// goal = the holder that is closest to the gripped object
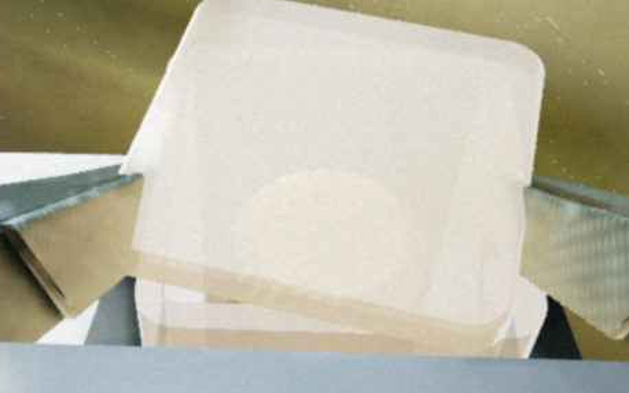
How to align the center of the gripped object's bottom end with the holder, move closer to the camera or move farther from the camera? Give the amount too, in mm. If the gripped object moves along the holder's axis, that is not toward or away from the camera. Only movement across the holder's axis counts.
0 mm
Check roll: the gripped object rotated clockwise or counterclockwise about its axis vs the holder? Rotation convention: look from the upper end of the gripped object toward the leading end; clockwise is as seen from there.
clockwise
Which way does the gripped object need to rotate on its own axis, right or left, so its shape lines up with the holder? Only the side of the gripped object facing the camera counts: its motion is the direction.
right
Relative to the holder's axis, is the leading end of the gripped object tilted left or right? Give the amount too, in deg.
0°
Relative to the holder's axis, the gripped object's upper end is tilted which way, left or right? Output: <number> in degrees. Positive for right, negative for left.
0
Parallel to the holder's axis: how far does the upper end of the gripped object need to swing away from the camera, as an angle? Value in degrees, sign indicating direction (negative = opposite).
1
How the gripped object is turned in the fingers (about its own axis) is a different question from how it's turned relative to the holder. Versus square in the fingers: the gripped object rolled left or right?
left
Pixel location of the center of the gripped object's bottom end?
(333, 160)
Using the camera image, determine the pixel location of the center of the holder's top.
(338, 173)
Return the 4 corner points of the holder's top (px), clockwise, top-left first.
(168, 42), (505, 52), (557, 341), (128, 325)
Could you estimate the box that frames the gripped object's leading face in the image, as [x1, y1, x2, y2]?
[88, 7, 541, 364]
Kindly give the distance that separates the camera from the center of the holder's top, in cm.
10.6 cm
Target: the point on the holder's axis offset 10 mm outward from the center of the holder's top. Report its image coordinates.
(345, 107)
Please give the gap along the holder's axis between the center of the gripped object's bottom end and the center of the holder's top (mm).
2
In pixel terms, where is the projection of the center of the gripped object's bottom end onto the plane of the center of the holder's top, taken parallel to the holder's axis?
(332, 170)
